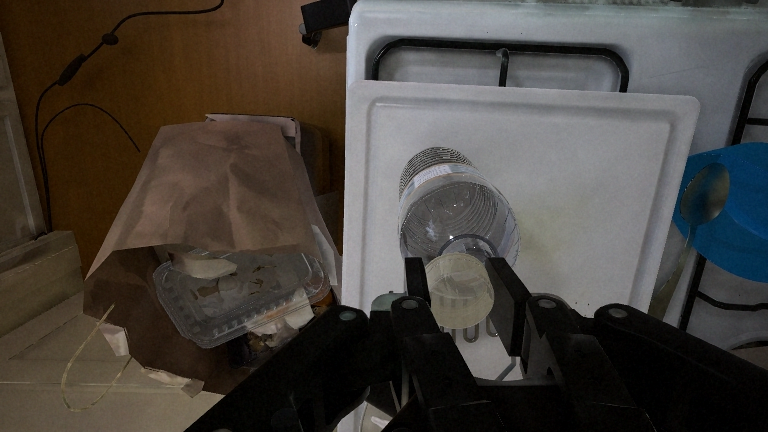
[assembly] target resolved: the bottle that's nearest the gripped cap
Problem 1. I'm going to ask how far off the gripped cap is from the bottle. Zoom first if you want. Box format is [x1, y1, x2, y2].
[380, 190, 560, 370]
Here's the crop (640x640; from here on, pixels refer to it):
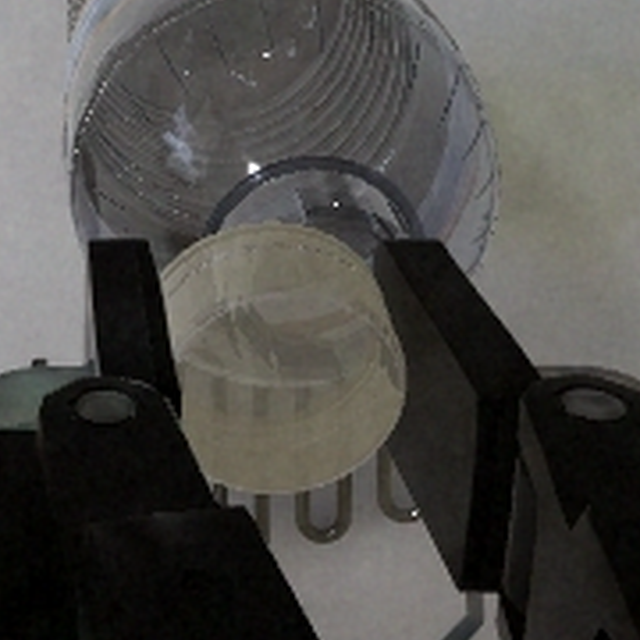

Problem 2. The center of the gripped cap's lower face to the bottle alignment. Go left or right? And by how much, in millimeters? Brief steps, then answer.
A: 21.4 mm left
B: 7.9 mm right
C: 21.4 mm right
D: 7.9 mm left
Leading end at (262, 328), bottle at (325, 300)
Gap along the axis ≈ 7.5 mm
Pushed straight on, it lands at (255, 300)
Its miss has a component of 67.6 px left
Scale that way ≈ 8.56 px/mm
Offset = 67.6 / 8.56 = 7.9 mm
So: B

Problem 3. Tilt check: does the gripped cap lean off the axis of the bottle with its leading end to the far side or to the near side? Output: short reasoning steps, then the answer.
If it were straight, the gripped cap would be seen about 26° from end-on
It's seen about 35° from end-on
Its rear end leans 35 - 26 = 9° to the far side, so its leading end points to the near side
So: Near side
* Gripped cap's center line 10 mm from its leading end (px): (277, 380)
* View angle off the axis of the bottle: 26°
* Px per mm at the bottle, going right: 8.6
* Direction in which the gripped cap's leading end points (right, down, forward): [0.00, -0.41, 0.91]
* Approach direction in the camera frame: [0.05, -0.28, 0.96]
